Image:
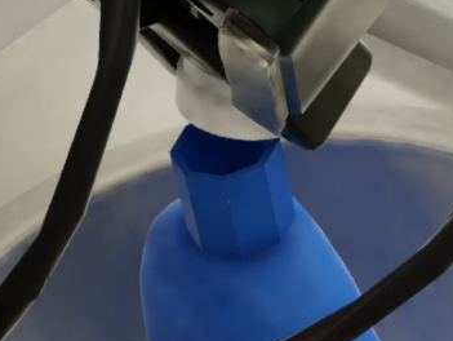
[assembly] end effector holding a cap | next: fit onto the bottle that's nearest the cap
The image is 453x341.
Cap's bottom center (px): (244, 103)
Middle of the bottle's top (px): (224, 145)
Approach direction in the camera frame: [0.13, 0.73, 0.67]
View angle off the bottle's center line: 51 degrees
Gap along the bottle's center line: 3.9 mm
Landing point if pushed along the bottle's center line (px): (248, 120)
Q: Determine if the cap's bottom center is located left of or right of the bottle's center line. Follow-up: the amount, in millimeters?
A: Right, 5.2 mm
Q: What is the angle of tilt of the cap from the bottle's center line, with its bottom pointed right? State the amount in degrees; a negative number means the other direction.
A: -15
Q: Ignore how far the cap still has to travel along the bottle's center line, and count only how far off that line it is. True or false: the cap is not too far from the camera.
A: False
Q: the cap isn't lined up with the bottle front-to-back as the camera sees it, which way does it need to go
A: forward, toward the camera
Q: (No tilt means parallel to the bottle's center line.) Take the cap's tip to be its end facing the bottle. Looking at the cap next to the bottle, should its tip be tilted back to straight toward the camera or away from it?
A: Its tip should be tilted back away from the camera.
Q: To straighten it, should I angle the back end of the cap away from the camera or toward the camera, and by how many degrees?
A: Toward the camera, 5 degrees
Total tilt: 16 degrees
